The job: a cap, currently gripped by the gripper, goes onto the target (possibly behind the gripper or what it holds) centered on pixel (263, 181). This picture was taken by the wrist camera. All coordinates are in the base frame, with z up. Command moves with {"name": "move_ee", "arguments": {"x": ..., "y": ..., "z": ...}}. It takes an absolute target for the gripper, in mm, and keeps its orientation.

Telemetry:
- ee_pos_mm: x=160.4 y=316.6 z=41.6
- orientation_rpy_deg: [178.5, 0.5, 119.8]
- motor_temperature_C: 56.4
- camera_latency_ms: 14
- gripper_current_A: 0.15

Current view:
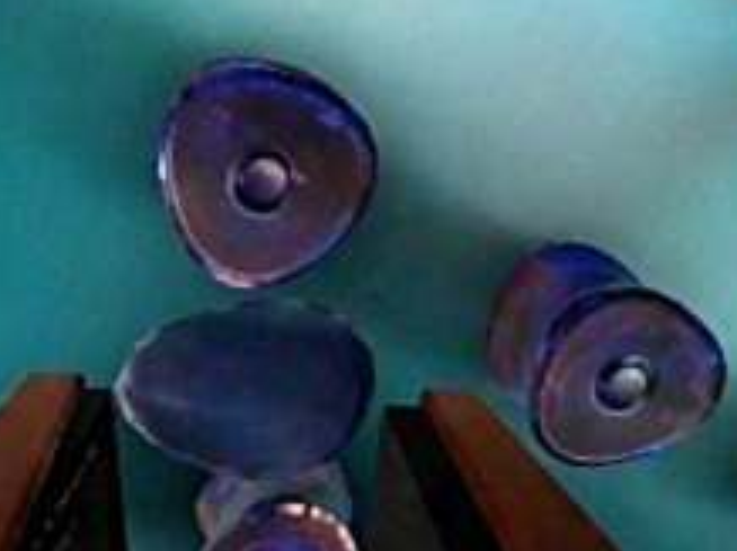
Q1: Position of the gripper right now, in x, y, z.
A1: x=160.4 y=316.6 z=41.6
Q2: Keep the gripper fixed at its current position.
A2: {"name": "move_ee", "arguments": {"x": 160.4, "y": 316.6, "z": 41.6}}
